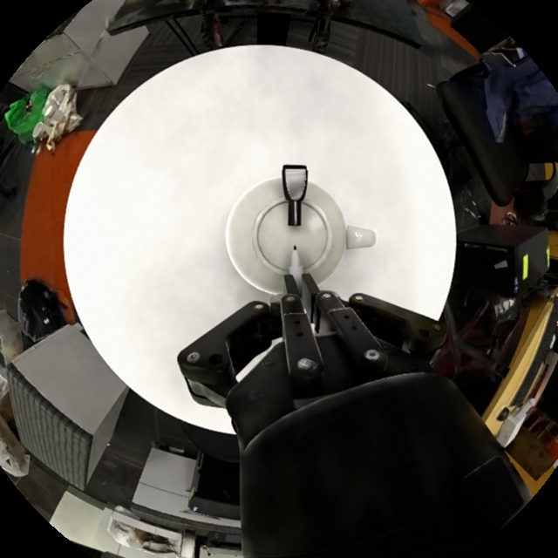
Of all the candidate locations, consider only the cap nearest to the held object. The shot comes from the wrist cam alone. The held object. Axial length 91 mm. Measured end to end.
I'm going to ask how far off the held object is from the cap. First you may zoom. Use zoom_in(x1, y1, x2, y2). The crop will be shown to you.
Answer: zoom_in(240, 190, 340, 290)
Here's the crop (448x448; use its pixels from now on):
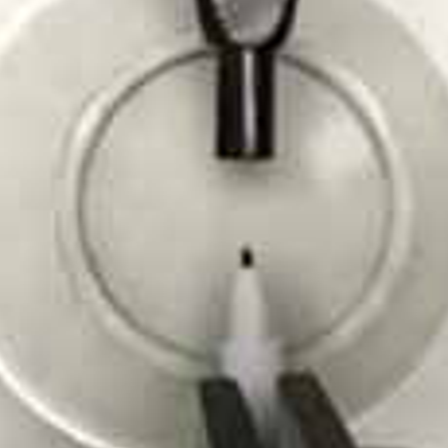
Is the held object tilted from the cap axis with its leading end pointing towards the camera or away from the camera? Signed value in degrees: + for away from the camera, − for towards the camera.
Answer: 3
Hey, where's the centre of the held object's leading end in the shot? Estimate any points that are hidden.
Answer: (245, 243)
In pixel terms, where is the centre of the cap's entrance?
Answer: (244, 160)
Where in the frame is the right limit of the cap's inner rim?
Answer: (267, 160)
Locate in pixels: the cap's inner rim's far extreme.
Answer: (244, 161)
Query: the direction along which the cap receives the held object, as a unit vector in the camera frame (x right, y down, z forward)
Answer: [0.00, -0.98, -0.20]
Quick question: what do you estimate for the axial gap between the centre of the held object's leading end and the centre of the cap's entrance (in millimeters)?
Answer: 14
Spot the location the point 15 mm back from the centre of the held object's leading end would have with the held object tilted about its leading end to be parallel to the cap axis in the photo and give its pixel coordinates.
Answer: (244, 333)
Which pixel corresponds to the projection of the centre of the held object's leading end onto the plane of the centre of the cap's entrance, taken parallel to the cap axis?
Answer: (246, 160)
